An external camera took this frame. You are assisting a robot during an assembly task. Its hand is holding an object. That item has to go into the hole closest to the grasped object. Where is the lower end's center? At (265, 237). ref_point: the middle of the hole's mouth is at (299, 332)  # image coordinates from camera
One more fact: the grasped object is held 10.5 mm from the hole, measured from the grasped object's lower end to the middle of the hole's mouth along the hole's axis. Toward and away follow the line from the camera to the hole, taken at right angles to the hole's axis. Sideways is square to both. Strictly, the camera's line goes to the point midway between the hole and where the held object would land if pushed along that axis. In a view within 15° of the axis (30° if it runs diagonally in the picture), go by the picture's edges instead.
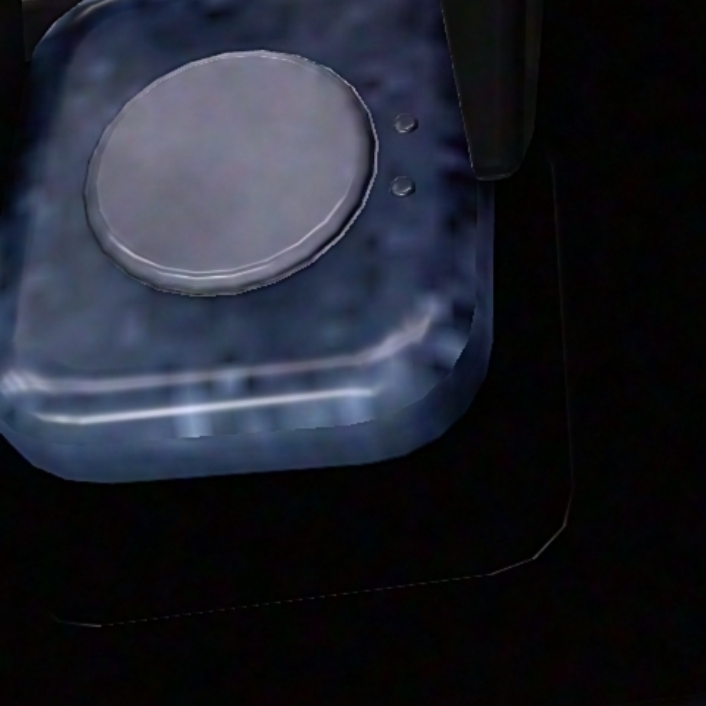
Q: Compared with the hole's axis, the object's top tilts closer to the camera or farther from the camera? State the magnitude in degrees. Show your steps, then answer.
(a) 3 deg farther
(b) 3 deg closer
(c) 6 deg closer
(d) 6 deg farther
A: If it were straight, the object would be seen about 42° from end-on
It's seen about 36° from end-on
Its top leans 42 - 36 = 6° closer to the camera, so its lower end points farther from the camera
Final answer: c
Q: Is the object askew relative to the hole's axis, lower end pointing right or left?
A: Right
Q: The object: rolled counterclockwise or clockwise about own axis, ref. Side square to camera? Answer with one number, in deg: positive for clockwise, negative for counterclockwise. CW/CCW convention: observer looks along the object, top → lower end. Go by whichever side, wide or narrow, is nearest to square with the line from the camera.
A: 26
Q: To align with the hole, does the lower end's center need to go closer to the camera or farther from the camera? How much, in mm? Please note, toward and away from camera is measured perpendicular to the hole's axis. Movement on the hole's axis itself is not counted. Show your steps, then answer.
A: Lower end at (265, 237), hole at (299, 332)
Gap along the axis ≈ 10.5 mm
Pushed straight in, it lands at (296, 311)
Its miss has a component of 20.5 px farther from the camera
Scale that way ≈ 8.93 px/mm
Offset = 20.5 / 8.93 = 2.3 mm
Final answer: 2.3 mm closer
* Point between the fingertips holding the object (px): (245, 193)
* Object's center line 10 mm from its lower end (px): (232, 170)
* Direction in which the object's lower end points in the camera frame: [0.05, 0.53, 0.85]
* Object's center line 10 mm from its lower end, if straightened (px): (232, 159)
